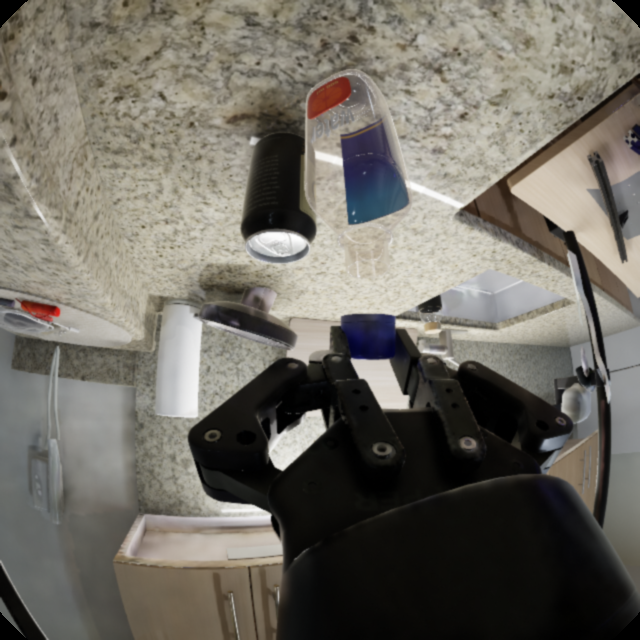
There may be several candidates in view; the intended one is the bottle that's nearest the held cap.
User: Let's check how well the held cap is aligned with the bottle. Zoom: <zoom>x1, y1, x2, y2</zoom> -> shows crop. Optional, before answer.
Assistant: <zoom>250, 220, 420, 390</zoom>
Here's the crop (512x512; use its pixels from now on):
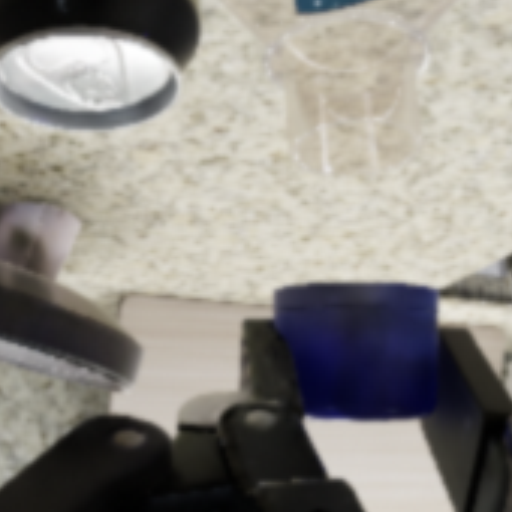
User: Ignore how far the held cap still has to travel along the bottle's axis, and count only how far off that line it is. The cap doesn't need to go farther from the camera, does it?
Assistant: No, it doesn't.
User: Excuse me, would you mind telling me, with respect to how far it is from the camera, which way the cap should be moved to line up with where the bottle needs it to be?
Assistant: Nearer the camera
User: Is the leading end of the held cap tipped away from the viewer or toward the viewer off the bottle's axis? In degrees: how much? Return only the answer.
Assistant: 10° toward
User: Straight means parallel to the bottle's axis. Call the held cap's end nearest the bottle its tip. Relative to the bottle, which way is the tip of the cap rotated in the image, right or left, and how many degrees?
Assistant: Right, 4 degrees
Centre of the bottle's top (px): (356, 148)
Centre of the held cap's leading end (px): (355, 291)
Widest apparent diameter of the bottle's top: 136 px
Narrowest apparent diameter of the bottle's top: 59 px
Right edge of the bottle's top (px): (424, 143)
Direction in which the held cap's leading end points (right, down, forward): [0.01, -1.00, 0.10]
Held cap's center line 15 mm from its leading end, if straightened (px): (360, 371)
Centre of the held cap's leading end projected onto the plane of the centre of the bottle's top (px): (346, 167)
